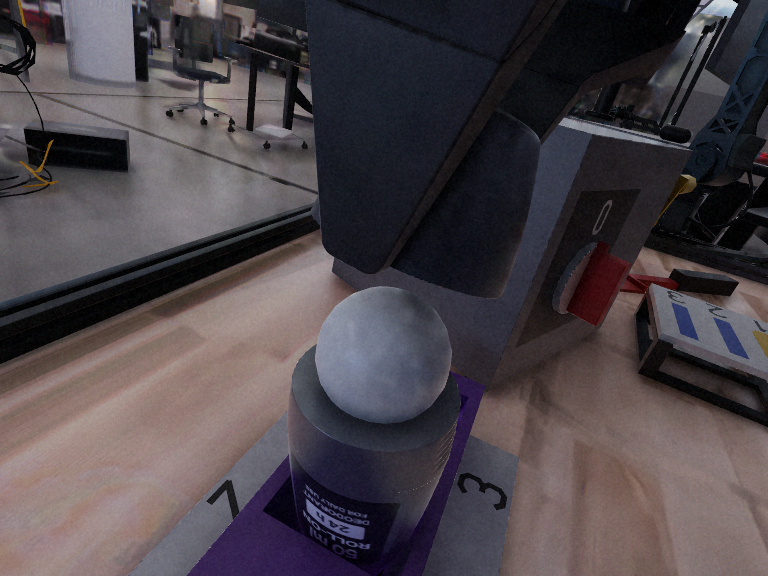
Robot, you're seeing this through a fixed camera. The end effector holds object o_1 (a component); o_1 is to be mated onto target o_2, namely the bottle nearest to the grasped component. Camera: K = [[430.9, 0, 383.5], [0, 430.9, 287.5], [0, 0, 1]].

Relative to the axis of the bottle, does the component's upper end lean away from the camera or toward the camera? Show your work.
If it were straight, the component would be seen about 69° from end-on
It's seen about 80° from end-on
Its upper end leans 80 - 69 = 11° away from the camera, so its leading end points toward the camera
Final answer: Away
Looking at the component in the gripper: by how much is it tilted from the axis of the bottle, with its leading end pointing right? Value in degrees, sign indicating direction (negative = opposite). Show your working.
Leading end at (407, 250)
10 mm back along its center line: (425, 207)
If it were straight, that would be at (418, 206)
The difference has a component of 7.8 px right
At about 4.7 px/mm, that's 7.8 / 4.7 = 1.7 mm
Its upper end leans asin(1.7 / 10) = 10° that way, so its leading end points left
Final answer: -10
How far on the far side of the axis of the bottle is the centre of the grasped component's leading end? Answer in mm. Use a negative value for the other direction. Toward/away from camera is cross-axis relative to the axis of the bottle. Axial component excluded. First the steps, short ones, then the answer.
Leading end at (407, 250), bottle at (397, 296)
Gap along the axis ≈ 11.7 mm
Pushed straight on, it lands at (395, 295)
Its miss has a component of 0.7 px away from the camera
Scale that way ≈ 1.98 px/mm
Offset = 0.7 / 1.98 = 0.4 mm
Final answer: +0.4
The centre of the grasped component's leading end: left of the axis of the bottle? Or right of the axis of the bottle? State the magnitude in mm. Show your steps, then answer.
Leading end at (407, 250), bottle at (397, 296)
Gap along the axis ≈ 11.7 mm
Pushed straight on, it lands at (395, 295)
Its miss has a component of 2.3 px left
Scale that way ≈ 4.29 px/mm
Offset = 2.3 / 4.29 = 0.5 mm
Final answer: Left, 0.5 mm
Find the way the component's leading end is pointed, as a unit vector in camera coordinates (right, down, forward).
[-0.39, 0.88, 0.27]
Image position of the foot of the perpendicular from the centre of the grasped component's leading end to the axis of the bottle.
(409, 251)
